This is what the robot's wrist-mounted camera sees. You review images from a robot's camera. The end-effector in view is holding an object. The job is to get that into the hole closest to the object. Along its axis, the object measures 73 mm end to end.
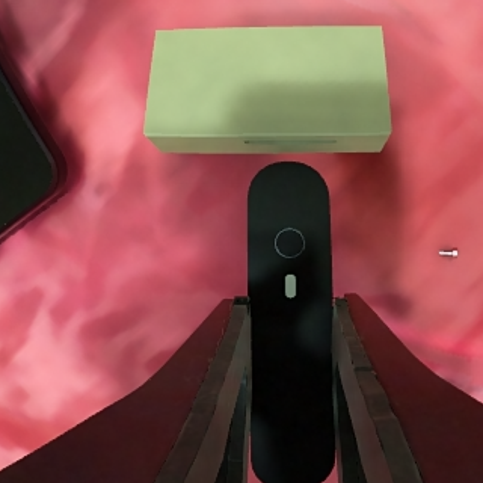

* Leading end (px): (287, 161)
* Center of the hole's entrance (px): (290, 142)
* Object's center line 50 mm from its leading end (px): (292, 394)
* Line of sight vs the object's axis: 76°
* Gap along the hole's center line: 2.3 mm
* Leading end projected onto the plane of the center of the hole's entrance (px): (287, 151)
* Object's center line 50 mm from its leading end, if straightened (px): (287, 395)
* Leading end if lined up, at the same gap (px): (290, 153)

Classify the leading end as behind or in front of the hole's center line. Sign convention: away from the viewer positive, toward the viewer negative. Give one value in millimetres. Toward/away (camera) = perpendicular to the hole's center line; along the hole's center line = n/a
6.8

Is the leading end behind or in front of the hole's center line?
Behind

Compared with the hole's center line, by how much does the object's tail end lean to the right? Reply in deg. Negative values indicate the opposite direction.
1

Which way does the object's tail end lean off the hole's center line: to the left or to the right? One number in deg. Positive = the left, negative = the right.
-1

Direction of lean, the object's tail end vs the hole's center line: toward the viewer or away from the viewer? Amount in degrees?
Away, 1°

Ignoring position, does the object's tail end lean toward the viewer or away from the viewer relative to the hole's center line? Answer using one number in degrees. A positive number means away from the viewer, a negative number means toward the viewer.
1
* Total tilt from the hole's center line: 1°
